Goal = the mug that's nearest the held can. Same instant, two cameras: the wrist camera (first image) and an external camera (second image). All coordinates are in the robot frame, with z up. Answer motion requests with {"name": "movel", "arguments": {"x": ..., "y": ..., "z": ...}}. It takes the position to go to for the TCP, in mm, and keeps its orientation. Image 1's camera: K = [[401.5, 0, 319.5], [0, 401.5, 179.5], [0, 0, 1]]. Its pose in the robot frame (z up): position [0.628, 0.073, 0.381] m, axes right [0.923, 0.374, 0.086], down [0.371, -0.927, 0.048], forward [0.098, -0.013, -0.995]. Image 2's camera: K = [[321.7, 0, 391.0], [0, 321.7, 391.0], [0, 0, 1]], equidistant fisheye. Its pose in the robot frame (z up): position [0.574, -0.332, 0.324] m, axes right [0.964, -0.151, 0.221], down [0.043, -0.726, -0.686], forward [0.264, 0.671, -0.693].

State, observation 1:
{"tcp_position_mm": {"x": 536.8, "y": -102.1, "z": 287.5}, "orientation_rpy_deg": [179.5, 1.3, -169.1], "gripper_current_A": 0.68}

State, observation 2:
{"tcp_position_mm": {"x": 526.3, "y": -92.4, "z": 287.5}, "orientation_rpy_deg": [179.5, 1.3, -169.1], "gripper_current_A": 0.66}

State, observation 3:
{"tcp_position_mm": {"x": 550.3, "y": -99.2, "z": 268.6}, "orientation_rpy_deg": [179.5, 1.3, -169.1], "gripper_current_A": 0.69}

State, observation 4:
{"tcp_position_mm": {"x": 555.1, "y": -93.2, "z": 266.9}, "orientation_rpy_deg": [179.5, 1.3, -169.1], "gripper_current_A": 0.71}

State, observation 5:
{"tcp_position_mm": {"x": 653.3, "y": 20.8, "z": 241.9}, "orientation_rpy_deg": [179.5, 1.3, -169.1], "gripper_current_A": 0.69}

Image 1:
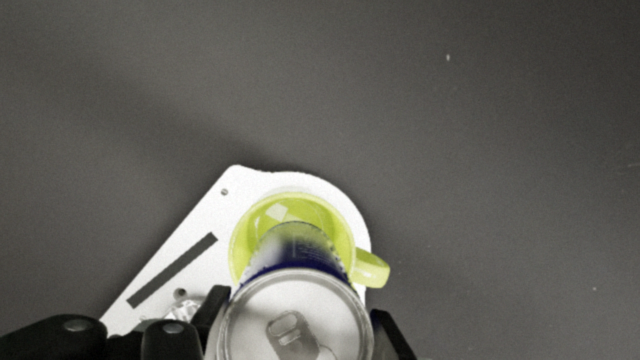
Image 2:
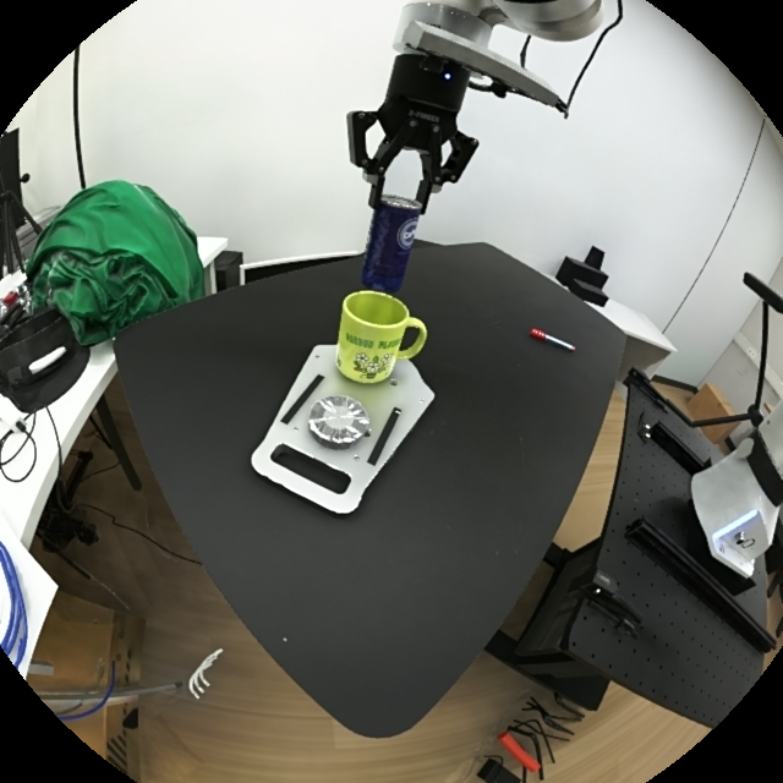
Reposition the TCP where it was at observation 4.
{"name": "movel", "arguments": {"x": 555.1, "y": -93.2, "z": 266.9}}
